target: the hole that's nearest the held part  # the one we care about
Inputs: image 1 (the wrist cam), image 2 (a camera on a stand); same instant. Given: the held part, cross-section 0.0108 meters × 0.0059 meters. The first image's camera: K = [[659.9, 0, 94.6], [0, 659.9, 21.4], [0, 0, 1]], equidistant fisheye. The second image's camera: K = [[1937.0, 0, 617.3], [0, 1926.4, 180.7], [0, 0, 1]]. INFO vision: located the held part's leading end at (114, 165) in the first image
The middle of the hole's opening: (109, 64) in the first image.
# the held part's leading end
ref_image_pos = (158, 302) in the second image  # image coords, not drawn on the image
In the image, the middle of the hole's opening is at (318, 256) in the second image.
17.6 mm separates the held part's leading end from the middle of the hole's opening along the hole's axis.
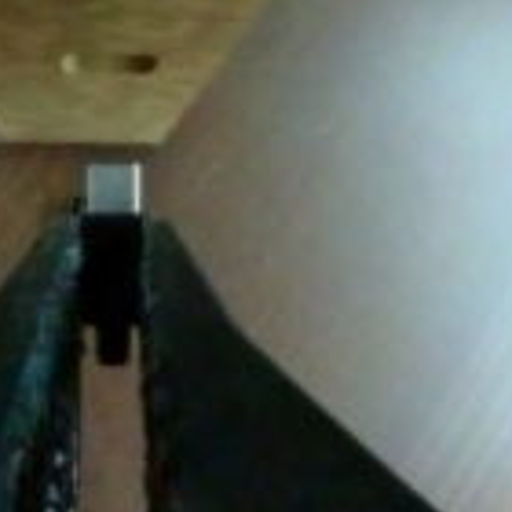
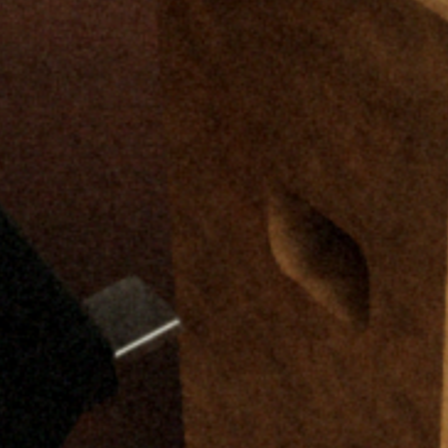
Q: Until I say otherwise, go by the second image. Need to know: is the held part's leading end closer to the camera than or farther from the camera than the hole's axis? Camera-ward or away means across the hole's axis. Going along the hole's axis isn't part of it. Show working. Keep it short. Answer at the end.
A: The second image: leading end at (158, 302), hole at (318, 256)
The first image: leading end at (114, 165), hole at (109, 64)
Let g be the gap along the axis, d the offset away from the second image's camera, and s the offset downward in the second image
s ≈ -2.2 mm
In the second image it looks 14.4 mm out along the axis: 0.89 g + 0.46 d = 14.4
In the first image it looks 0.6 mm across the axis (right is positive): -0.76 d + 0.64 s = 0.6
Solving: g = 17.5 mm, d = -2.6 mm
Answer: Closer
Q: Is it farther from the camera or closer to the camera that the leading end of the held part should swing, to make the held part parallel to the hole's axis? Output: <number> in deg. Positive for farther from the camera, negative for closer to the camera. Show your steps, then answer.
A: If it were straight, the held part would be seen about 67° from end-on
It's seen about 71° from end-on
Its rear end leans 71 - 67 = 4° farther from the camera, so its leading end points closer to the camera
Answer: 4
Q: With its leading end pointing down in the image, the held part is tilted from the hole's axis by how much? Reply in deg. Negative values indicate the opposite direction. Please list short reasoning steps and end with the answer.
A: Leading end at (158, 302)
10 mm back along its center line: (59, 357)
If it were straight, that would be at (58, 348)
The difference has a component of 8.3 px down in the image
At about 11.62 px/mm, that's 8.3 / 11.62 = 0.7 mm
Its rear end leans asin(0.7 / 10) = 4° that way, so its leading end points up in the image
Answer: -4
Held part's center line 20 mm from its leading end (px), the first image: (113, 292)
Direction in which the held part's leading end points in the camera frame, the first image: [0.01, -0.96, 0.27]
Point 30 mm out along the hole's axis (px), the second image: (34, 388)
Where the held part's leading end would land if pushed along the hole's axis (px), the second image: (320, 229)
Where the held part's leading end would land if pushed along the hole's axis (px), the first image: (113, 58)
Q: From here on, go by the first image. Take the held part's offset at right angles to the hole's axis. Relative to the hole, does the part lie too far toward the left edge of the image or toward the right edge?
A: It lies too far toward the right edge.
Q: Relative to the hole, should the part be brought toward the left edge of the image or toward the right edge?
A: It should be brought toward the left edge.
